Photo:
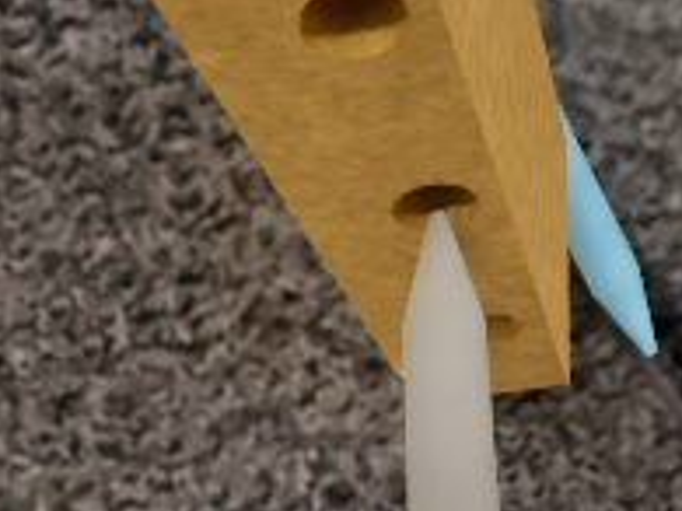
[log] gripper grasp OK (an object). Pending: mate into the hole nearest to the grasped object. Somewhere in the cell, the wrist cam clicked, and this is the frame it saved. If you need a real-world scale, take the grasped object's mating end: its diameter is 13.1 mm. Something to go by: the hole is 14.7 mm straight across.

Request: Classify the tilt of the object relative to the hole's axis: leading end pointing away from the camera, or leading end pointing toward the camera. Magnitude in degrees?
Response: Away, 15 degrees
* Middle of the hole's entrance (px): (436, 208)
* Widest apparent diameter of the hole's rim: 90 px
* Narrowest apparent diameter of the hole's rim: 47 px
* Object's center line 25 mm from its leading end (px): (444, 338)
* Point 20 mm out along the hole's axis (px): (436, 323)
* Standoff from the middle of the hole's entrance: 1.6 mm
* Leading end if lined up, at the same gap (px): (436, 217)
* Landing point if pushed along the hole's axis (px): (437, 208)
